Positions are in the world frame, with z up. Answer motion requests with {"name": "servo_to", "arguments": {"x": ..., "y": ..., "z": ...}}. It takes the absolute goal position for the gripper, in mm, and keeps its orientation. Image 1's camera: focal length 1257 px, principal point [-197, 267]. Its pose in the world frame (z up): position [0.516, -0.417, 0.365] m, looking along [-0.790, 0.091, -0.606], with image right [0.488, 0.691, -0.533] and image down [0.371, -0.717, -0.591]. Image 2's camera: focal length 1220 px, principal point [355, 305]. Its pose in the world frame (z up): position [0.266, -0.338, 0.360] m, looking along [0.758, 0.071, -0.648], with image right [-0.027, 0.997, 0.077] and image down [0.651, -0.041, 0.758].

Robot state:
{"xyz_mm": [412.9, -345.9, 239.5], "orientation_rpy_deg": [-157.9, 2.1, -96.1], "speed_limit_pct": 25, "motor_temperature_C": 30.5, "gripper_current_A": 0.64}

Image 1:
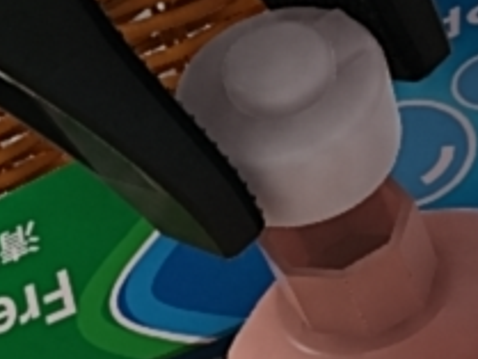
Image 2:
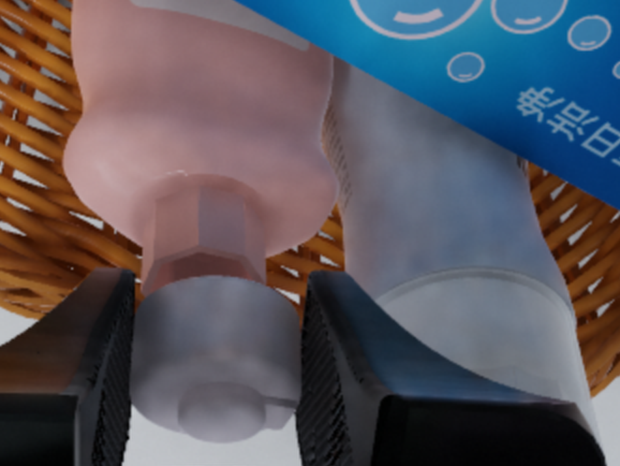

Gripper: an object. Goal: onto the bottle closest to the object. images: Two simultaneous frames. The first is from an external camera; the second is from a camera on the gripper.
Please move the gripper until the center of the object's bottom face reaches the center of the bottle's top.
{"name": "servo_to", "arguments": {"x": 417.1, "y": -348.4, "z": 229.4}}
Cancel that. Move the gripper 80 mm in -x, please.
{"name": "servo_to", "arguments": {"x": 332.9, "y": -345.9, "z": 239.5}}
